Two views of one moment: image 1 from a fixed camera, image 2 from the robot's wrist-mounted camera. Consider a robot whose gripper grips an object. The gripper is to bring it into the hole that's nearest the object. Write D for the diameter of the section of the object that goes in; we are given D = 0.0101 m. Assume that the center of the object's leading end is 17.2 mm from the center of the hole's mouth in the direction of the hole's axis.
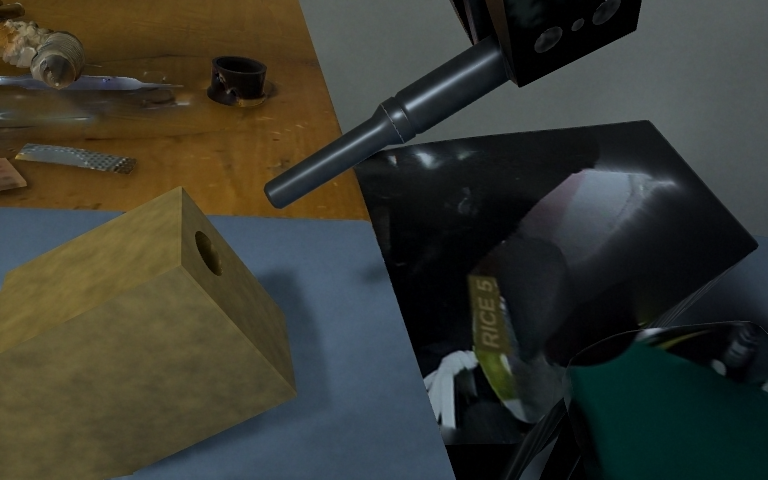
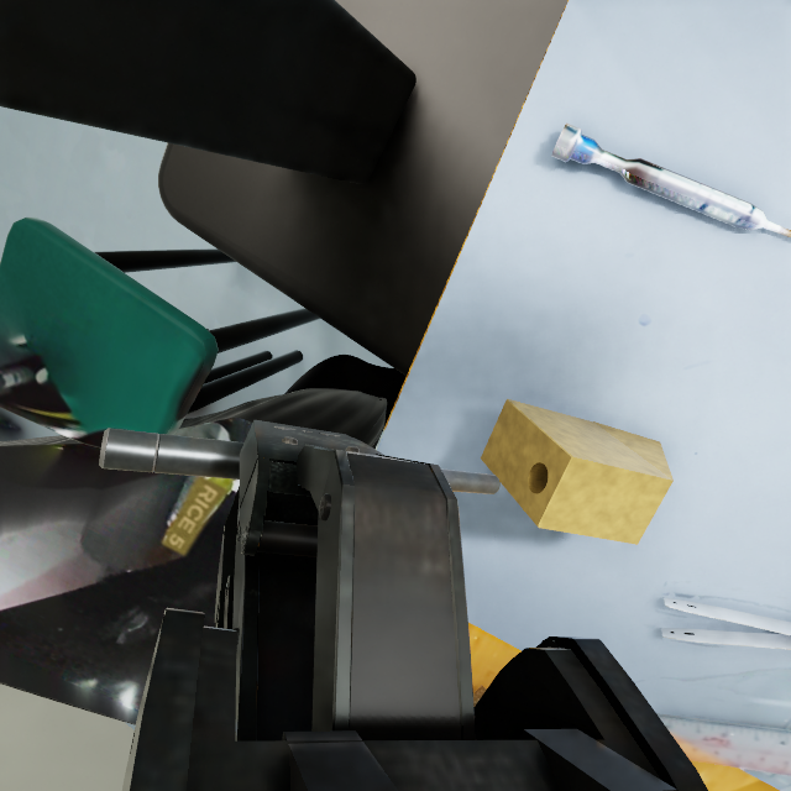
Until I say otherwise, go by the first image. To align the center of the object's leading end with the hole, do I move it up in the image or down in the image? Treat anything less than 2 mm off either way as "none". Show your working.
Leading end at (270, 198), hole at (209, 253)
Gap along the axis ≈ 17.2 mm
Pushed straight in, it lands at (201, 232)
Its miss has a component of 22.3 px up in the image
Scale that way ≈ 4.58 px/mm
Offset = 22.3 / 4.58 = 4.9 mm
=> Down
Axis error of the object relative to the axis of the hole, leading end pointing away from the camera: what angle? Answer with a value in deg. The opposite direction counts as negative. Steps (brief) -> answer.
If it were straight, the object would be seen about 78° from end-on
It's seen about 79° from end-on
Its back end leans 79 - 78 = 1° farther from the camera, so its leading end points closer to the camera
=> -1
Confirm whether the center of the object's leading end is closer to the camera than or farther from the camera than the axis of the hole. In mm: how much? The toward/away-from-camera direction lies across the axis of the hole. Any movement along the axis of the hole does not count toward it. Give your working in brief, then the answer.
The first image: leading end at (270, 198), hole at (209, 253)
The second image: leading end at (495, 484), hole at (537, 478)
Let g be the gap along the axis, d the offset away from the first image's camera, and s the offset downward in the first image
s ≈ -4.9 mm
In the first image it looks 16.9 mm out along the axis: 0.95 g + 0.32 d + 0.01 s = 16.9
In the second image it looks 5.1 mm across the axis (down is positive): 0.54 d - 0.84 s = 5.1
Solving: g = 17.2 mm, d = 1.8 mm
=> Farther, 1.8 mm
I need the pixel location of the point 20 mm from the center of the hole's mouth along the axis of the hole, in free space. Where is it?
(290, 213)
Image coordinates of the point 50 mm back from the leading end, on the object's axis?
(468, 77)
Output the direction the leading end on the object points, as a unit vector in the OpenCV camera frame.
[-0.86, 0.51, 0.08]
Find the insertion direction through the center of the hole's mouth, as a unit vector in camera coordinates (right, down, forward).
[-0.90, 0.43, 0.08]
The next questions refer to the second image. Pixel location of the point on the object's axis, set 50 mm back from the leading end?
(357, 471)
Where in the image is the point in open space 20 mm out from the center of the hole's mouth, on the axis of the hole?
(489, 467)
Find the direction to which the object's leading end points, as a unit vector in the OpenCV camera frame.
[0.90, 0.14, 0.41]
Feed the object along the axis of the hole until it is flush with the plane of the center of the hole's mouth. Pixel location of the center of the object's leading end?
(536, 493)
